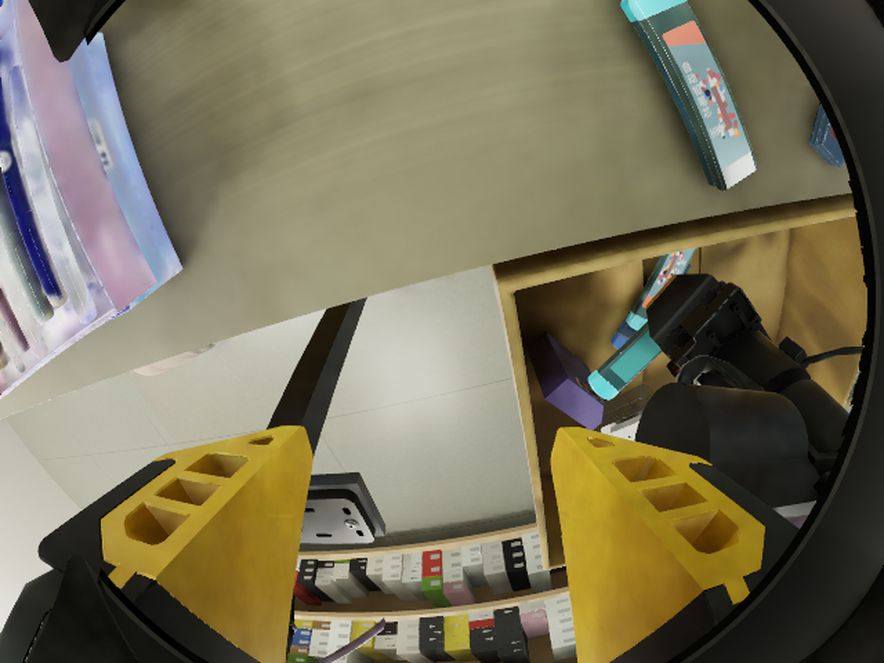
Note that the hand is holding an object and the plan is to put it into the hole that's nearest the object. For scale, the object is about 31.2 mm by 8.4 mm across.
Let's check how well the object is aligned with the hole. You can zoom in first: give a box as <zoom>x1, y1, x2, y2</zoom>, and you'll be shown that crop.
<zoom>540, 290, 680, 430</zoom>
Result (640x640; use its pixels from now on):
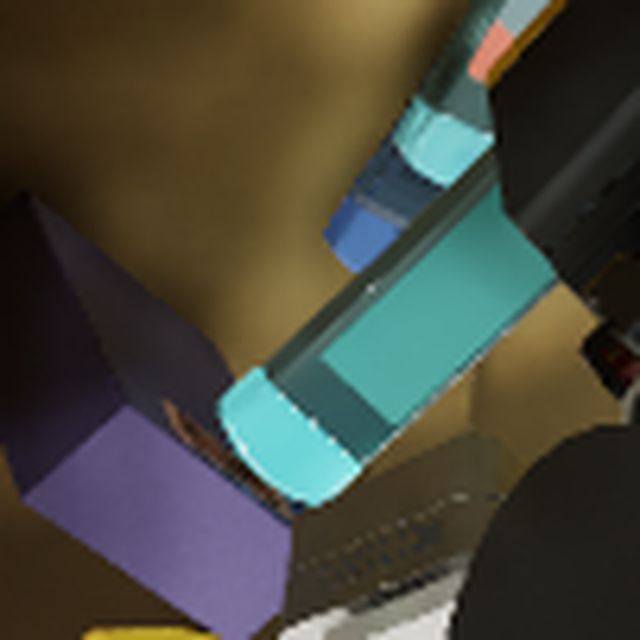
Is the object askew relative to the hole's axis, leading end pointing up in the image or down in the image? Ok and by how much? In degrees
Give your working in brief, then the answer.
Leading end at [256, 468]
50 mm back along its center line: [448, 290]
If it were straight, that would be at [449, 290]
The difference has a component of 0.7 px up in the image
At about 5.32 px/mm, that's 0.7 / 5.32 = 0.1 mm
Its back end leans asin(0.1 / 50) = 0° that way
Final answer: 0°
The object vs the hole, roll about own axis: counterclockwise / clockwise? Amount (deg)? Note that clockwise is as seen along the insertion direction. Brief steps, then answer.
Across its leading end, its midline runs from [223, 439] to [287, 495]
Matched to the hole, that would run from [224, 443] to [285, 491]
So it's rolled about 7° clockwise
Final answer: Clockwise, 7°
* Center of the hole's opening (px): [230, 462]
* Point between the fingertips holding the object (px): [622, 100]
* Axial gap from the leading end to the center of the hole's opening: 2.7 mm
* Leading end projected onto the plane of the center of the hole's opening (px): [245, 477]
